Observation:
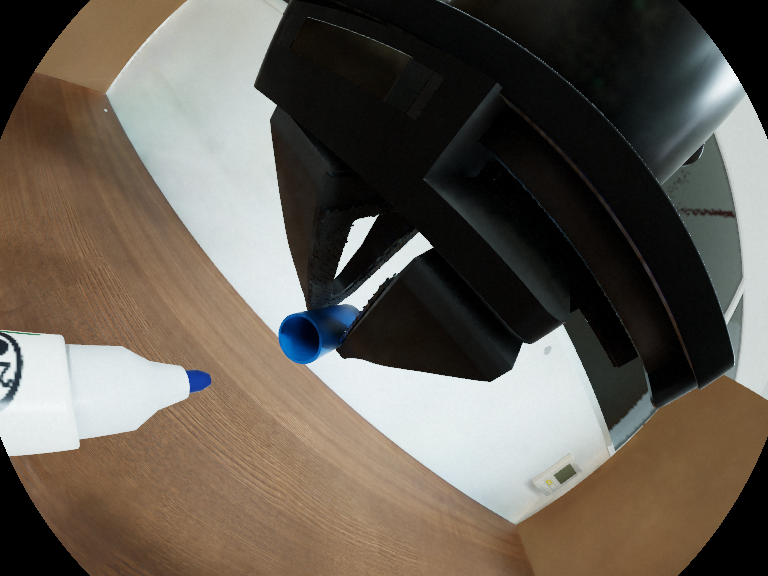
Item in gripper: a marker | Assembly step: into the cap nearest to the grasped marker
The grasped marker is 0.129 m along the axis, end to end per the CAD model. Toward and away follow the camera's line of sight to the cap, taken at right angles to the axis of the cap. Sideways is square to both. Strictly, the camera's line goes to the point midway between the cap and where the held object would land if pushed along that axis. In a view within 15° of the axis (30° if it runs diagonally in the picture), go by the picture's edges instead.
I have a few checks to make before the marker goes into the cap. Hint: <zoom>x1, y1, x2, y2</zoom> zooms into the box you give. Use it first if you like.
<zoom>100, 250, 390, 540</zoom>
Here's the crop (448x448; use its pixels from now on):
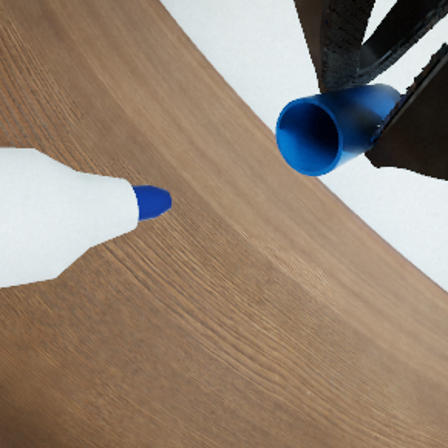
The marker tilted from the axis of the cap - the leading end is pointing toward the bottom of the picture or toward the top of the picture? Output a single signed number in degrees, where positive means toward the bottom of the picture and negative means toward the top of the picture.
+10
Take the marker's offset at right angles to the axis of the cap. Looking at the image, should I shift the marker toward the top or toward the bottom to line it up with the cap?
Shift it toward the top of the image.
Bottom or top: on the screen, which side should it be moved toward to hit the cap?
top
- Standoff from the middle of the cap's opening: 35.8 mm
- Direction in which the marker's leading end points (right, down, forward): [0.36, 0.11, 0.93]
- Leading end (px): (170, 199)
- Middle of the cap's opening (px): (307, 137)
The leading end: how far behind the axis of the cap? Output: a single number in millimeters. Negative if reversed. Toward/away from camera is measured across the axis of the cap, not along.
-0.9
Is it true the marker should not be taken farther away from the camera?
No
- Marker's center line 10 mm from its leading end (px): (99, 207)
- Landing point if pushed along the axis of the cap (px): (314, 143)
